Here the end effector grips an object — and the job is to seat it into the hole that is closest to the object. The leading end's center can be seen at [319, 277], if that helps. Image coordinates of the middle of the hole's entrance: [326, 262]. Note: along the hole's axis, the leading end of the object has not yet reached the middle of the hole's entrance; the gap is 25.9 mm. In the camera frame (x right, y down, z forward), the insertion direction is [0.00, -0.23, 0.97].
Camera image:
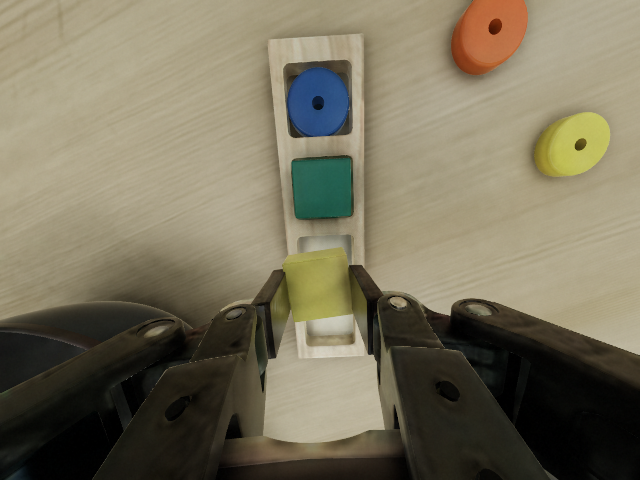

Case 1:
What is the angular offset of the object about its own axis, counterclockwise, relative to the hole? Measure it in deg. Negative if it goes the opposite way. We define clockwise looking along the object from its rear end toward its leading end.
6
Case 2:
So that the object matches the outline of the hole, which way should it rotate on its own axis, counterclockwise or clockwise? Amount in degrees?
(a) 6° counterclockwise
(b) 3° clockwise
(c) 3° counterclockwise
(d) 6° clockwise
d
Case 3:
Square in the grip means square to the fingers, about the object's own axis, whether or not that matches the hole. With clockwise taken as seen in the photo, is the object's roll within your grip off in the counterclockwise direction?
Yes
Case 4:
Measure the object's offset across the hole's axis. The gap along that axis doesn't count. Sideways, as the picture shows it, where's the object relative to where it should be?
Too far left
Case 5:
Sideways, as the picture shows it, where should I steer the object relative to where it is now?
Further right
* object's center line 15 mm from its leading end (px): [319, 288]
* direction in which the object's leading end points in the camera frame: [0.00, -0.19, 0.98]
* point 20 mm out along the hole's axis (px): [327, 273]
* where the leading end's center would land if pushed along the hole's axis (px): [319, 261]
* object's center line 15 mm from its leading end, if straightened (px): [319, 289]
